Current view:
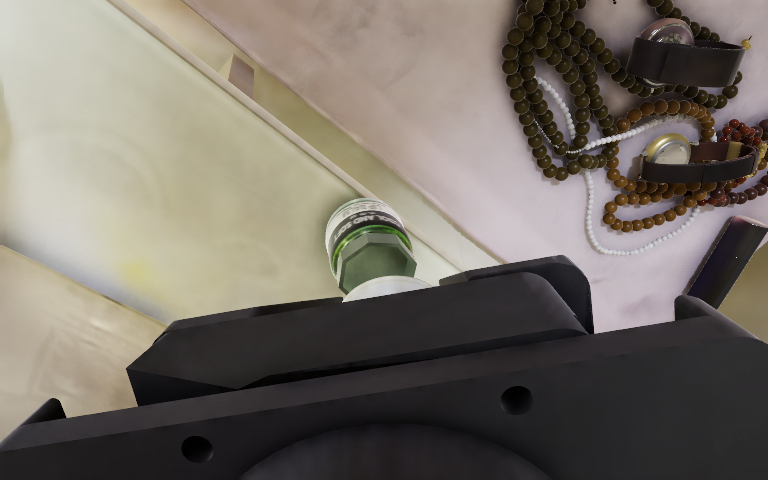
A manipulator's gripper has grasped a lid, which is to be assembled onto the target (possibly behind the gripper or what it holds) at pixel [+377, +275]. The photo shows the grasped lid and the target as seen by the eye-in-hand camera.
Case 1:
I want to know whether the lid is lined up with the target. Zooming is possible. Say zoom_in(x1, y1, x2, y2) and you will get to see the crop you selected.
zoom_in(260, 170, 470, 380)
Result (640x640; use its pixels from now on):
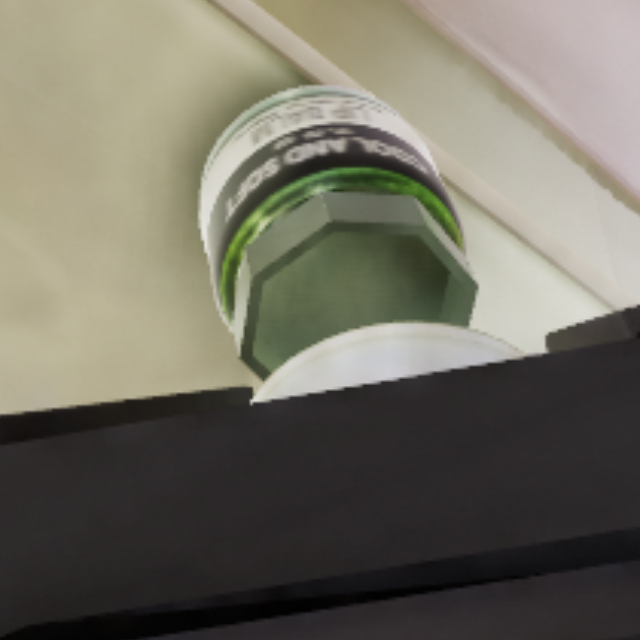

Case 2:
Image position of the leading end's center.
(403, 442)

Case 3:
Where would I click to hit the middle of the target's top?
(359, 321)

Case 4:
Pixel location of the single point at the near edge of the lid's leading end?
(361, 325)

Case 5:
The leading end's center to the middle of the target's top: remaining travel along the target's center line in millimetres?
21.6 mm

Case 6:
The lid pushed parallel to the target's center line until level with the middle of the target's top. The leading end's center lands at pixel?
(361, 319)

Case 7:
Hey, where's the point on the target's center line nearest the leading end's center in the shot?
(400, 445)

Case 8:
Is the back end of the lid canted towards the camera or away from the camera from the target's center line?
Away

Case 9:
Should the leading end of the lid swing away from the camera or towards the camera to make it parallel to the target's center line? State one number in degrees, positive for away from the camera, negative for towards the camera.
5

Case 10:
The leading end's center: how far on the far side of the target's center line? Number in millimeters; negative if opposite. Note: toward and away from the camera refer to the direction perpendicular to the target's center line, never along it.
-0.2

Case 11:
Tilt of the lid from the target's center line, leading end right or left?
Right
